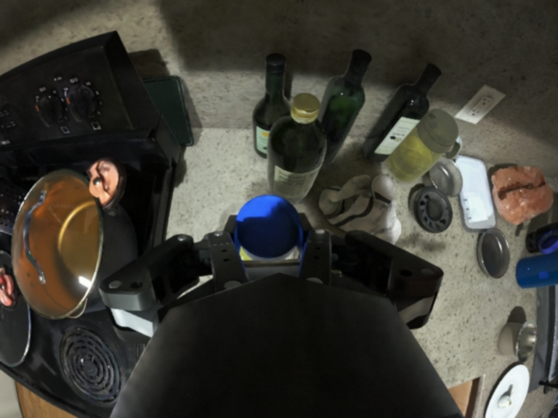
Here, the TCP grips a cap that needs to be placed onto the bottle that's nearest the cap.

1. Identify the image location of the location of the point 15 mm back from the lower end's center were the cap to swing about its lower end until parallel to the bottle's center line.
(268, 231)

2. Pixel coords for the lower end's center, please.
(268, 235)

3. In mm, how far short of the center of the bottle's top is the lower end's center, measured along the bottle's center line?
Unclear at this size: probably 11 to 33 mm. A closer look would settle it.

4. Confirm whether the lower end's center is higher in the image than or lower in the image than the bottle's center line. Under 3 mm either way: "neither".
lower

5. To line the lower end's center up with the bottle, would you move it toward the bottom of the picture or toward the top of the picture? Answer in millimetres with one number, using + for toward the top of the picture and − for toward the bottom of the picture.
15

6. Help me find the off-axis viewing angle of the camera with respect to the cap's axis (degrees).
15

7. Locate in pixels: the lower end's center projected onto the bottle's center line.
(237, 215)

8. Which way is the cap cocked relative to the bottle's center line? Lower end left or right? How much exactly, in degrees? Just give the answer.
1° right

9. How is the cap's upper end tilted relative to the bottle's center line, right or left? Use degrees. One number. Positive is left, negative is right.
1

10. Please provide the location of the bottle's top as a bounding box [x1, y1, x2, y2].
[218, 202, 261, 244]

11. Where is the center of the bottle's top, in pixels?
(239, 223)

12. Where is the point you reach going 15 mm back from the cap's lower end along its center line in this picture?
(268, 229)

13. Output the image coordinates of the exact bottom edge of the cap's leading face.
(268, 264)

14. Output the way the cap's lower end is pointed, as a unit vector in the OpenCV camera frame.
[-0.04, 0.36, 0.93]
